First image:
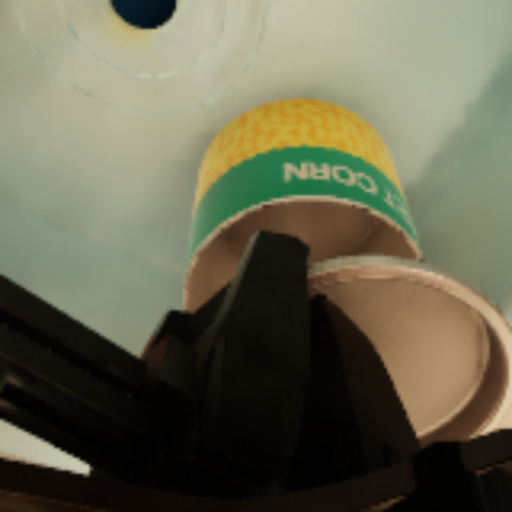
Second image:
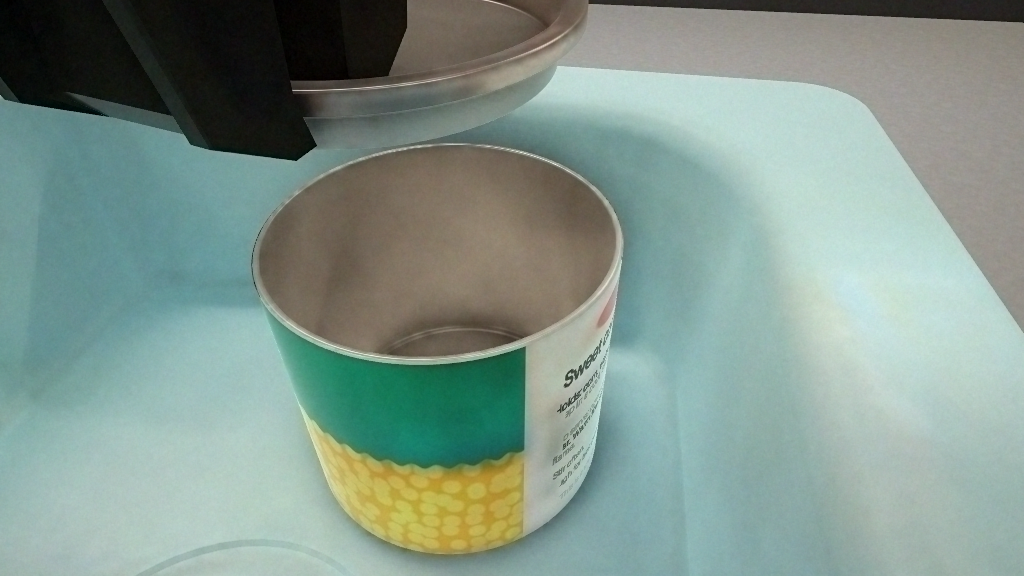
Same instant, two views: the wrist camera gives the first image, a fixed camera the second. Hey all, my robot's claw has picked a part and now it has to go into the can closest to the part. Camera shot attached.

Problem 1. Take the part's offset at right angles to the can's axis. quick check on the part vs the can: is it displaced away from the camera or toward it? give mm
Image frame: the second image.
away from the camera, 8.9 mm

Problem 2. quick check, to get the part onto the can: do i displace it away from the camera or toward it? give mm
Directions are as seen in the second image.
toward the camera, 8.9 mm

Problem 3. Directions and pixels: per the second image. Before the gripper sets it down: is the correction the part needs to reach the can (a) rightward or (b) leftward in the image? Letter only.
a
